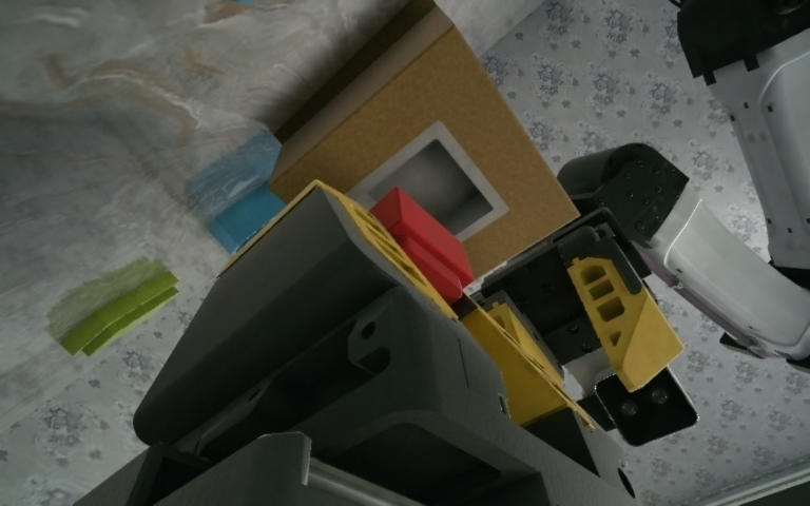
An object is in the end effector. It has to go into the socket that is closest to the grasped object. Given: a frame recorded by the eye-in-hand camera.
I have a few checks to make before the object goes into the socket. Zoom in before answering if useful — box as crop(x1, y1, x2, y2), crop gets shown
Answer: crop(220, 0, 610, 390)
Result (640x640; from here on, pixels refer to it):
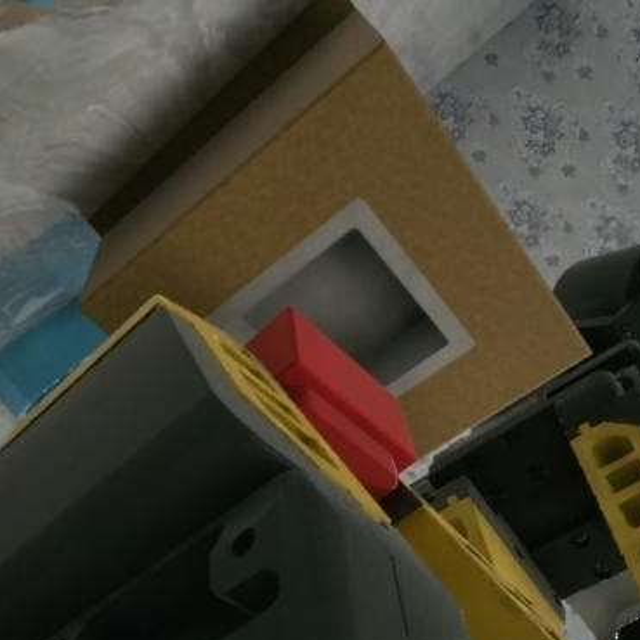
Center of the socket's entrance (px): (338, 336)
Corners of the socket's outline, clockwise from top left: (220, 330), (355, 225), (450, 343), (323, 428)
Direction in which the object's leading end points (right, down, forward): [-0.09, -0.59, 0.80]
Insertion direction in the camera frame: [-0.07, -0.60, 0.80]
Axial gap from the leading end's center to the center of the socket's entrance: 17 mm
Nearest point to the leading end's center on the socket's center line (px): (347, 381)
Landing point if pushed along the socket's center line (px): (283, 358)
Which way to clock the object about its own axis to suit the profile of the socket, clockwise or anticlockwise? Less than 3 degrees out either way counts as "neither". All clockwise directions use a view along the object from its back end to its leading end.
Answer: Clockwise
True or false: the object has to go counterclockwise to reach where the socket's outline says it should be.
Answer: False.
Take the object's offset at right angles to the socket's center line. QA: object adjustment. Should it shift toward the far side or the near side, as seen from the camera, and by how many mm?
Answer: Near side, 3 mm
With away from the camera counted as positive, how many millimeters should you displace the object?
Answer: -3 mm
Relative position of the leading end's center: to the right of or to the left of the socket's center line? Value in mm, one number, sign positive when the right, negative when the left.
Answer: -12
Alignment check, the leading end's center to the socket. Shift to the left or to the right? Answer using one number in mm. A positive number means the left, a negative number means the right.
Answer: -12
